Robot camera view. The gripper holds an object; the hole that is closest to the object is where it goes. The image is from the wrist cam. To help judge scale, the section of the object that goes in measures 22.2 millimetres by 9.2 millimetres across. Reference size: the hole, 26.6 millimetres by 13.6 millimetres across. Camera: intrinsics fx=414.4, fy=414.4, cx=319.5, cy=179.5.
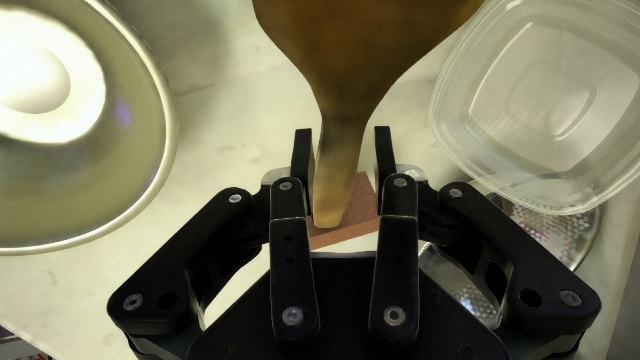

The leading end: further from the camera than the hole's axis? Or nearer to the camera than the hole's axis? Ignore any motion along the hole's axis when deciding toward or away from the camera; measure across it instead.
nearer
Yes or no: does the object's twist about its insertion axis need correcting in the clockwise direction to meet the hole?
No
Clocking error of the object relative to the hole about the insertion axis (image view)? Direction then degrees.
CW 15 deg
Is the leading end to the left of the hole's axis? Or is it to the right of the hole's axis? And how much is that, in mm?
0.2 mm left
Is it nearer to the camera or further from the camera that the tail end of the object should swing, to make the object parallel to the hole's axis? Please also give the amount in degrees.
9° further
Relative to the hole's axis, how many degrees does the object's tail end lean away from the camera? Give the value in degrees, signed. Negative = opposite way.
-9
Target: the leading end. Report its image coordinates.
(326, 222)
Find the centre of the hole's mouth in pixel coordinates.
(327, 215)
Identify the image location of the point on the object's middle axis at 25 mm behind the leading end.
(327, 214)
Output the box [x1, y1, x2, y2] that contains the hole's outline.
[310, 205, 343, 225]
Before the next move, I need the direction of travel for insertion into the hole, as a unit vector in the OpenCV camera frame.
[-0.04, 0.48, 0.87]
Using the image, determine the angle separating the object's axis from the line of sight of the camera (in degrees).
14
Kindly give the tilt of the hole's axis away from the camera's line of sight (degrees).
24
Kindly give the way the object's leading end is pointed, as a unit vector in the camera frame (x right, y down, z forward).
[-0.03, 0.34, 0.94]
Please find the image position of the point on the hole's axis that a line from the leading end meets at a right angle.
(327, 214)
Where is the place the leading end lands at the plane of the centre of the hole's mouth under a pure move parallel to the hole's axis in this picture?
(326, 223)
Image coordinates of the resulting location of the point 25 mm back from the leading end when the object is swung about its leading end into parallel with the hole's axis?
(328, 209)
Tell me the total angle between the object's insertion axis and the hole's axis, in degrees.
9
